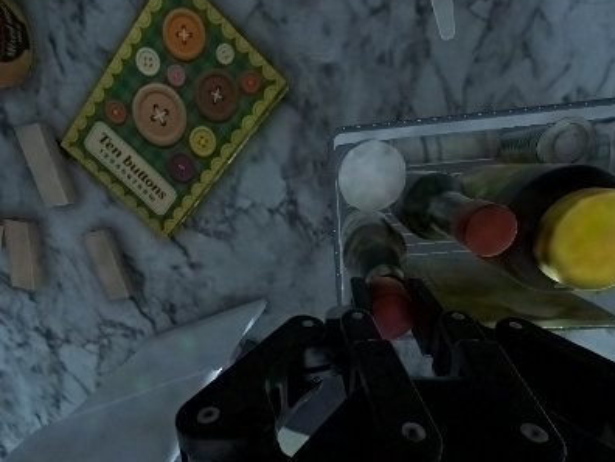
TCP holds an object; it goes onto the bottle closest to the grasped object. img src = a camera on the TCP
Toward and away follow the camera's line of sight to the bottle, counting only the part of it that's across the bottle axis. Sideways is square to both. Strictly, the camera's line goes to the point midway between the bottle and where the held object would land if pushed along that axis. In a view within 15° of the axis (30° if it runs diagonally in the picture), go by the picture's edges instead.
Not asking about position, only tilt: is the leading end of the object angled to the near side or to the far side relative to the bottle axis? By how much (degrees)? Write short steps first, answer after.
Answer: If it were straight, the object would be seen about 23° from end-on
It's seen about 29° from end-on
Its tail end leans 29 - 23 = 6° to the far side, so its leading end points to the near side
Answer: 6 degrees to the near side
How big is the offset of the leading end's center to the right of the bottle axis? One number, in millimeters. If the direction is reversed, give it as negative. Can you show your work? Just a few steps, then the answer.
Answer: Leading end at x=382, y=298, bottle at x=389, y=293
Gap along the axis ≈ 2.8 mm
Pushed straight on, it lands at x=381, y=296
Its miss has a component of 8.1 px left
Scale that way ≈ 1.94 px/mm
Offset = 8.1 / 1.94 = 4.2 mm
Answer: -4.2
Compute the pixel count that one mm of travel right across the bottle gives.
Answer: 1.9
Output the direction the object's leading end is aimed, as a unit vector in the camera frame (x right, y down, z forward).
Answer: [0.01, -0.41, 0.91]
